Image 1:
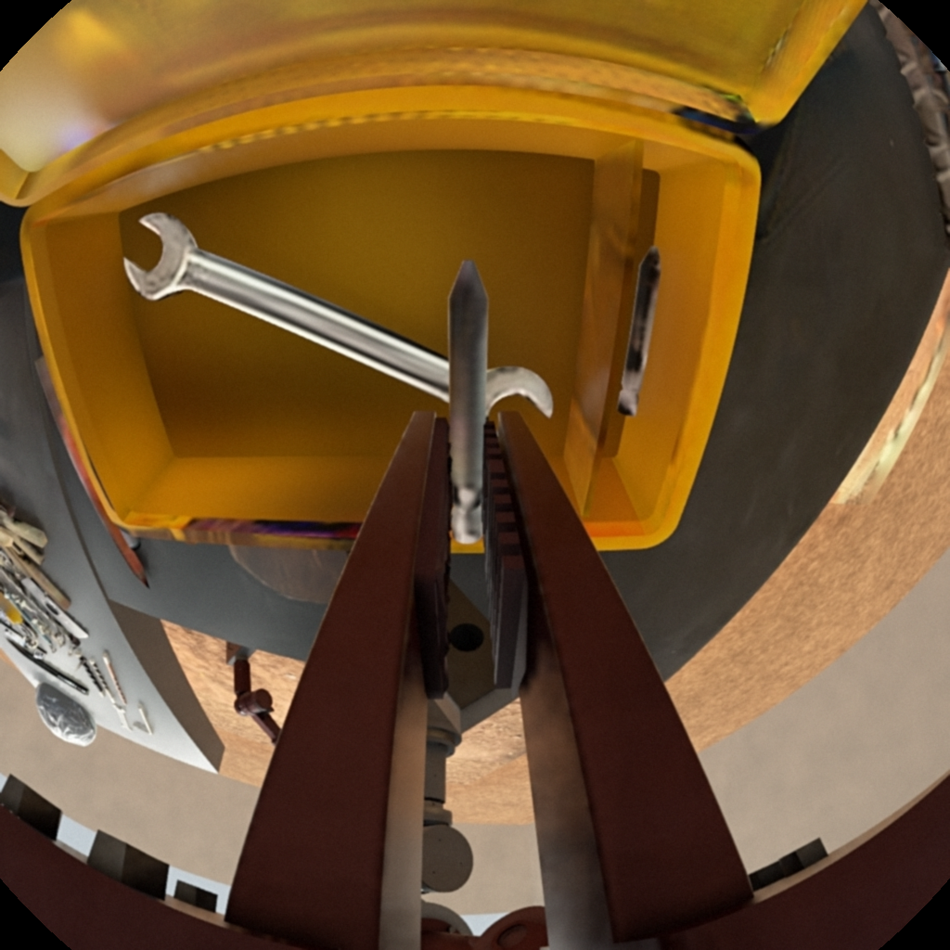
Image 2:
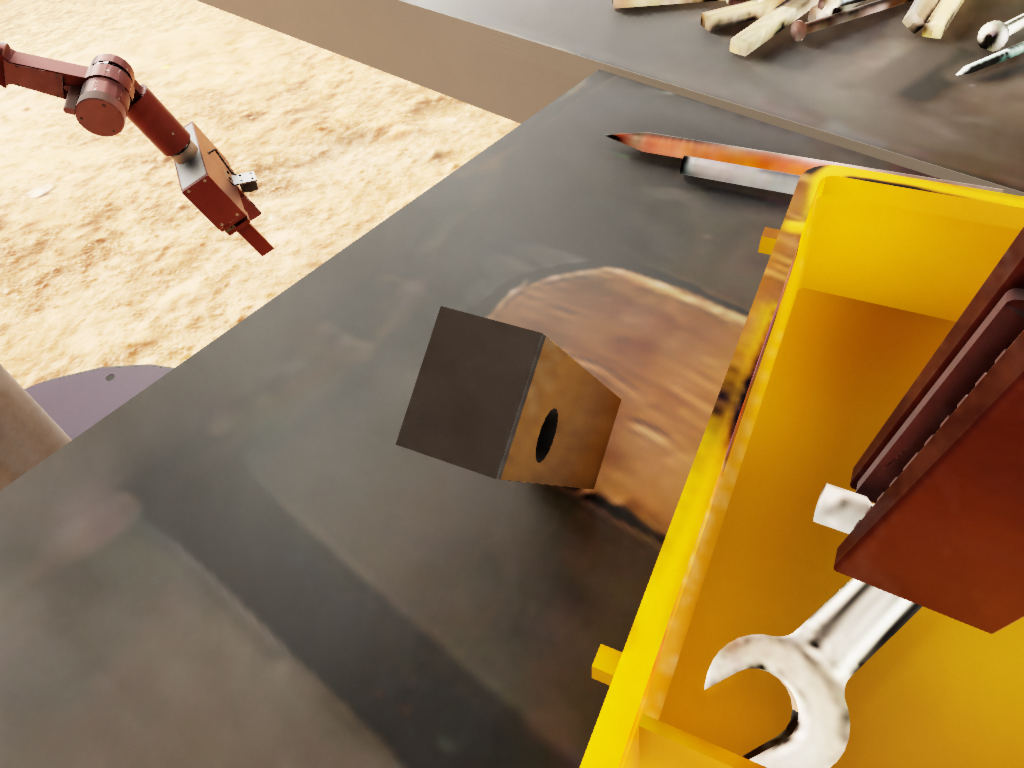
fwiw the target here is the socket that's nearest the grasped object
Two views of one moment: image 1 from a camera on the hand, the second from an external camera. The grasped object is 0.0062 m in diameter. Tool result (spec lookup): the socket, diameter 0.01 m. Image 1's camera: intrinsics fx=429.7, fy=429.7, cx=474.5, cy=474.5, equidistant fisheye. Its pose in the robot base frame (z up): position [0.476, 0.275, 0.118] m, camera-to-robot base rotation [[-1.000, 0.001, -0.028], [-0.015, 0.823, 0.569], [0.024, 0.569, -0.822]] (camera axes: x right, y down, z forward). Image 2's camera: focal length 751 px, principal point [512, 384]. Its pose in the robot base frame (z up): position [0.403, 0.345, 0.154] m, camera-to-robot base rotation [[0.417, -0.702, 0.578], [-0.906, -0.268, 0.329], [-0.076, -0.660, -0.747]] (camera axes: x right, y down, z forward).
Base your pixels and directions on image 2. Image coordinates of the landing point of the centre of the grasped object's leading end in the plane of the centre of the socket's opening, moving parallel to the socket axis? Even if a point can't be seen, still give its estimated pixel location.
[545, 418]
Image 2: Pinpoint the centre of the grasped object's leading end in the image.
[818, 501]
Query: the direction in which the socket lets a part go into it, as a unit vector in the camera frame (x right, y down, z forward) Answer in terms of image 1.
[-0.01, 0.82, 0.57]
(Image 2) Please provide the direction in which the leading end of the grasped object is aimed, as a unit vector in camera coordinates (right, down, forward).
[-0.91, -0.31, 0.28]
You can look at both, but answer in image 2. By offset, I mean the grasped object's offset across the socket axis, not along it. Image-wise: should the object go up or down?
Down
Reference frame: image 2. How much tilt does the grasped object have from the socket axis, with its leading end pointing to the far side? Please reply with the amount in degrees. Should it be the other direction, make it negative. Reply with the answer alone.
-3
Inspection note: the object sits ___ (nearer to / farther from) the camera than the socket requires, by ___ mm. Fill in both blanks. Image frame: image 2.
Nearer to, 4 mm
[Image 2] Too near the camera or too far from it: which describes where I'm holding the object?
Too near the camera.
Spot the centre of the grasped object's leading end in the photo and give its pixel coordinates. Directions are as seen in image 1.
[467, 535]
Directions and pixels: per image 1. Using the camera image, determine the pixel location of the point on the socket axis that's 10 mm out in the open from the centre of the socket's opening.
[466, 616]
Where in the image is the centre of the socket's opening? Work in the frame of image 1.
[466, 637]
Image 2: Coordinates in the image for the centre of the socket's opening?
[547, 435]
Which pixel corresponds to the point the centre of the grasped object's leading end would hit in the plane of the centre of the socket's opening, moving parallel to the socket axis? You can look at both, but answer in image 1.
[466, 651]
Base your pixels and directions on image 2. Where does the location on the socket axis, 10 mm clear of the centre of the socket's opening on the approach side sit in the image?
[600, 452]
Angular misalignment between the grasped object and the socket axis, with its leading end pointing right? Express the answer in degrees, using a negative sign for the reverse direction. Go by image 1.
0
